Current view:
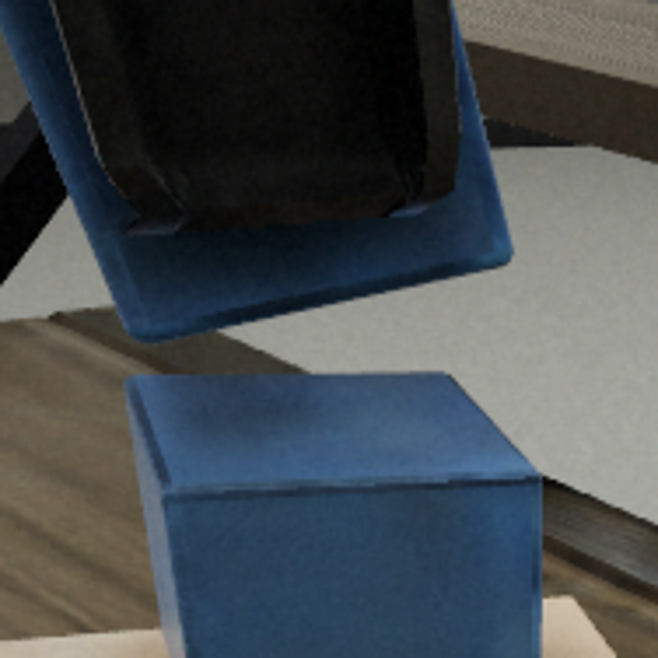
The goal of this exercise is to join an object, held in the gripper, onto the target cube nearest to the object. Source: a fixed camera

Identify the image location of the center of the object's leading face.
(307, 273)

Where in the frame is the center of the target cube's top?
(327, 421)

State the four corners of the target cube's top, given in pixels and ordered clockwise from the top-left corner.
(119, 371), (455, 368), (547, 473), (157, 492)

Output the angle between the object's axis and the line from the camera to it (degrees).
78.8

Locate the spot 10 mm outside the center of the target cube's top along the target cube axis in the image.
(318, 305)

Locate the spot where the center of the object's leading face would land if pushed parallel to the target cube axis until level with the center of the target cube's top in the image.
(318, 400)

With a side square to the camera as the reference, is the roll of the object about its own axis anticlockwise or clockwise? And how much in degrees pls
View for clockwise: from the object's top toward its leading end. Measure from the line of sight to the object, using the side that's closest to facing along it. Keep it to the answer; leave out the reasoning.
4.4 deg anticlockwise

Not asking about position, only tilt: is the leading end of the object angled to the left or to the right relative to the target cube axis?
right

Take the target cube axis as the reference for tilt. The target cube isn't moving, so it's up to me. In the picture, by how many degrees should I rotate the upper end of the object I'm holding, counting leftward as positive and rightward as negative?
-13.8°

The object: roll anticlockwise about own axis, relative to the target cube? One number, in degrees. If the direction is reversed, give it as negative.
-1.7

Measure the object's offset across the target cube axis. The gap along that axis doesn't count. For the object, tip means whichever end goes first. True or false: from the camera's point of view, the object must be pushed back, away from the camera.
False

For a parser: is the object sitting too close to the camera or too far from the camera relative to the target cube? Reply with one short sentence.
It is too far from the camera.

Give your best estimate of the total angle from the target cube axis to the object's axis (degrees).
13.9
